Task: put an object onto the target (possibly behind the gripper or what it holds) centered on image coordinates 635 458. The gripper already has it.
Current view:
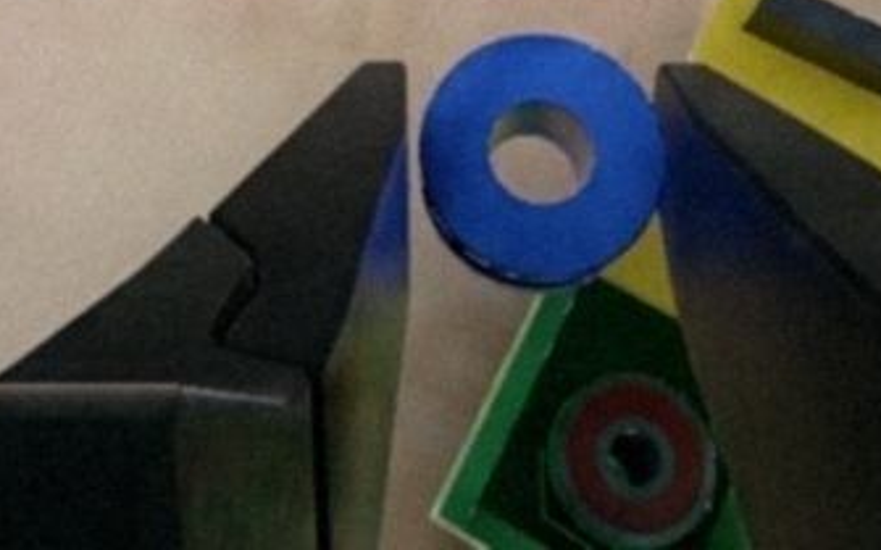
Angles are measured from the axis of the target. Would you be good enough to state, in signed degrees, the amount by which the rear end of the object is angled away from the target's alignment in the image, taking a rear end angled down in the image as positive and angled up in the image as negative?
+5°

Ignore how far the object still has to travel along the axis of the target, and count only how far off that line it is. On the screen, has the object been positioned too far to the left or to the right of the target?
It has been positioned too far to the left.

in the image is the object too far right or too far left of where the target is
too far left

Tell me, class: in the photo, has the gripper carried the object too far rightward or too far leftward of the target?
It has carried it too far leftward.

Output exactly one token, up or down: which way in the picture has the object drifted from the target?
up
